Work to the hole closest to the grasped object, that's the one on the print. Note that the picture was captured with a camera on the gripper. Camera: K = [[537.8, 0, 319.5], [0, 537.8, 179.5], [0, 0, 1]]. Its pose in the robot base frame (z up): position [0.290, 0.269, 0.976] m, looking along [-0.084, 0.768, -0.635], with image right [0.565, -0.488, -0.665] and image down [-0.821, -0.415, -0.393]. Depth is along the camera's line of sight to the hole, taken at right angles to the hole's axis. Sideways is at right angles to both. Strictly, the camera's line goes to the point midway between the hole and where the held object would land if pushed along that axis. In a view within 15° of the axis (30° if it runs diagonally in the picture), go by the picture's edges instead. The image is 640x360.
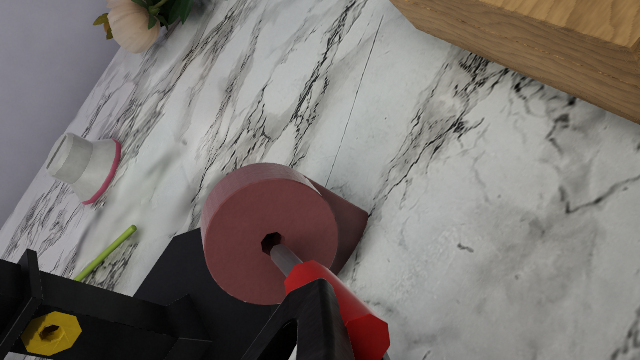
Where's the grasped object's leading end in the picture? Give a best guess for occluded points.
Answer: [275, 249]
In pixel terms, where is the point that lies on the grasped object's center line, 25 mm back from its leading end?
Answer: [296, 271]
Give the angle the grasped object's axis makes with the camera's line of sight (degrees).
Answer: 24
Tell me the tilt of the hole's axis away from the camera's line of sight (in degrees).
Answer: 25
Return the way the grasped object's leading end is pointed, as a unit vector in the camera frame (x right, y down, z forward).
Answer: [-0.36, -0.19, 0.92]
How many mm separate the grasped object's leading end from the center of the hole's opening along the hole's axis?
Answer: 6.0 mm
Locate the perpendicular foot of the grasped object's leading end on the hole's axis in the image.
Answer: [276, 250]
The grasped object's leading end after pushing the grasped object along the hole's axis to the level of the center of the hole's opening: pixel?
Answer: [273, 243]
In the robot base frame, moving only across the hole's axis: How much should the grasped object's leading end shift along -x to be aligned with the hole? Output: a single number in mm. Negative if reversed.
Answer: 0.2
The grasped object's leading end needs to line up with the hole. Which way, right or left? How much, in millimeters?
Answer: 0.1 mm right
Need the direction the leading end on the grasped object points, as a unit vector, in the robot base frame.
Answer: [-0.12, 0.95, -0.27]
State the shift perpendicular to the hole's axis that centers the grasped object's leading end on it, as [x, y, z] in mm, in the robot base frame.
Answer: [-0.2, -0.2, -0.5]
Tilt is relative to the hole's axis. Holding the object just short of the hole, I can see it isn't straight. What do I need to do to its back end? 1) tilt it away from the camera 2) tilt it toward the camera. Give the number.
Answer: 1
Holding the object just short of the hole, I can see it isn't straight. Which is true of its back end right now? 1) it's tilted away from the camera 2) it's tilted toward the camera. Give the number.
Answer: 2
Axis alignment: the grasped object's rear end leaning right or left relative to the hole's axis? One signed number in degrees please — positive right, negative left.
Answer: 7
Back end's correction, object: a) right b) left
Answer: b
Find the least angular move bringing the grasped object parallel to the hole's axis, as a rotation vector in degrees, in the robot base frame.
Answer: [-2, -2, -7]
